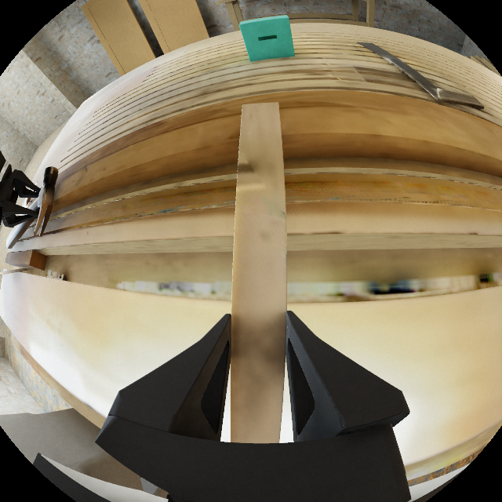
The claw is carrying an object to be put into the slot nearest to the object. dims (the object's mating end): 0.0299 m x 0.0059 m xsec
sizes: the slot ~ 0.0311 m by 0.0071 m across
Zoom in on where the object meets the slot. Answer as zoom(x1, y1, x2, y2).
zoom(150, 0, 380, 230)
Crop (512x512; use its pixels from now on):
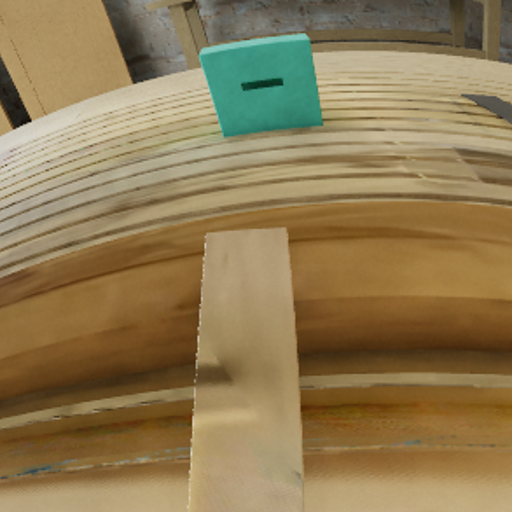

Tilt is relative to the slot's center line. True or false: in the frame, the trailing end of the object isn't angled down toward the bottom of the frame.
False

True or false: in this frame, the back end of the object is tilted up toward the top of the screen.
False

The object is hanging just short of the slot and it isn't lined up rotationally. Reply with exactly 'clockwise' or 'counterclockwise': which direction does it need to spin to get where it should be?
counterclockwise

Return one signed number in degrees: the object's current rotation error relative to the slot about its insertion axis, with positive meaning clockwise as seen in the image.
4

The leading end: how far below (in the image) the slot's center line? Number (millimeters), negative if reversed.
0

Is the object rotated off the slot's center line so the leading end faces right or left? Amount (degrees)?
left, 1°

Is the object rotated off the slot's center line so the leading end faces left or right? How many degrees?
left, 1°
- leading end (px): [246, 234]
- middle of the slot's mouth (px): [262, 84]
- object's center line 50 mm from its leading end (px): [247, 329]
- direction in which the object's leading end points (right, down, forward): [0.02, -0.98, 0.22]

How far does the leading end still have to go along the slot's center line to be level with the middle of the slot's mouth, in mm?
Unclear when looking along the axis: probably 212 to 255 mm. A look from the side would settle it.
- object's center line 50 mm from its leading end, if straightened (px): [246, 319]
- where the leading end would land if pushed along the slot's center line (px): [247, 83]
